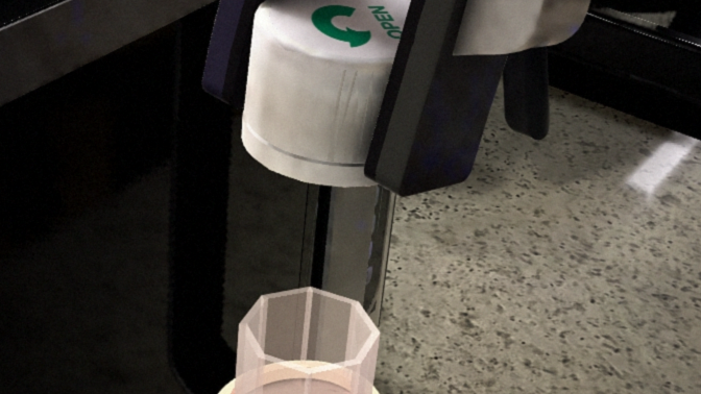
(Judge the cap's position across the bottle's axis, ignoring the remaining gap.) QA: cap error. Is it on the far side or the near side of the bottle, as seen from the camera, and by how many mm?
Far side, 2 mm

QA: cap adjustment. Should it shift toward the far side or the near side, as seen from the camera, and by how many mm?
Near side, 2 mm

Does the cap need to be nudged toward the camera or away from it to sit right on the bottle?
Toward it

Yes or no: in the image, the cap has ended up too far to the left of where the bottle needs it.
No

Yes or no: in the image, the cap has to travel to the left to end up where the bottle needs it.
Yes

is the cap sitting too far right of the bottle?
yes
